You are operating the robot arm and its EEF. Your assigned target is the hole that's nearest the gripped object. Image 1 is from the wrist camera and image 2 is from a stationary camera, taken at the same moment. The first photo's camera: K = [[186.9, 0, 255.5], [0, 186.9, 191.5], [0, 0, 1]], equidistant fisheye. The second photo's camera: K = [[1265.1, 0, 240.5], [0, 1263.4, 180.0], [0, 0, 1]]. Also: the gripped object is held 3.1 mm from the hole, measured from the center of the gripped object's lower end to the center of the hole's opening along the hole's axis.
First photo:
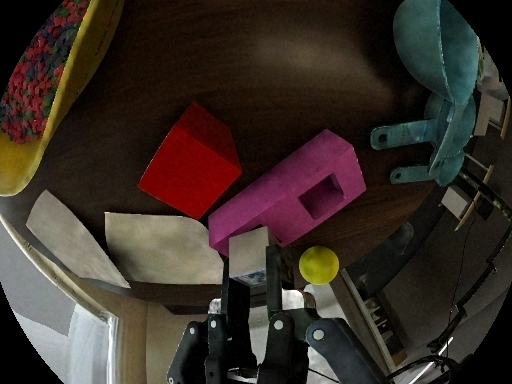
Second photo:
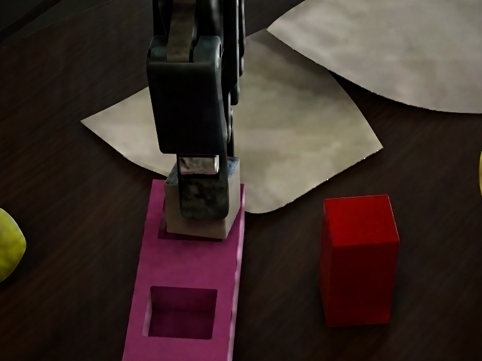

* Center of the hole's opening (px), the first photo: (256, 243)
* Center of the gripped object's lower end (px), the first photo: (256, 241)
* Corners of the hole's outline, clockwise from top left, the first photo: (227, 244), (260, 223), (282, 242), (253, 259)
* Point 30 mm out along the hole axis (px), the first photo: (266, 279)
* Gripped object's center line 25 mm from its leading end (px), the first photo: (260, 274)
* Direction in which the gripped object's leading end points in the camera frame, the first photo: [-0.09, -0.69, 0.72]
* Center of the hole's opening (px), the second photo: (193, 218)
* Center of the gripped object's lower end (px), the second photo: (204, 219)
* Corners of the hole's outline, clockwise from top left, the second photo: (164, 195), (227, 198), (222, 242), (157, 238)
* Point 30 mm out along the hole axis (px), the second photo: (191, 172)
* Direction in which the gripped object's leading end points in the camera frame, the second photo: [0.03, 0.82, 0.57]
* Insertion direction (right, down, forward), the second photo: [0.00, 0.71, 0.70]
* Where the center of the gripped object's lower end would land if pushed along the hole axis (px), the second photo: (204, 224)
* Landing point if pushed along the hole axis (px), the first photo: (255, 237)
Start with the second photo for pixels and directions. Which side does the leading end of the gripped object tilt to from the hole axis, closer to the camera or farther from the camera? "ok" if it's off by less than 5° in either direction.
Closer
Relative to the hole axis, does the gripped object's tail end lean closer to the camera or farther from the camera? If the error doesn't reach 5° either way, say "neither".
Farther
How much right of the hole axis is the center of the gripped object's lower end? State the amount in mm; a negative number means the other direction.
5.2
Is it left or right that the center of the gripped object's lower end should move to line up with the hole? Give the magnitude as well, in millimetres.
Left, 5.2 mm
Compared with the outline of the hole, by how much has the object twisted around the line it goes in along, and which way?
Clockwise, 10°.
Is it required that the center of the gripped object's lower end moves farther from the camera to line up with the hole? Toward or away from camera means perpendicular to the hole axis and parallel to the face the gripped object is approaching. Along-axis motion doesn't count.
Yes
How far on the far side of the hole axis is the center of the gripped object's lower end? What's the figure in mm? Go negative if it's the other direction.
-4.1
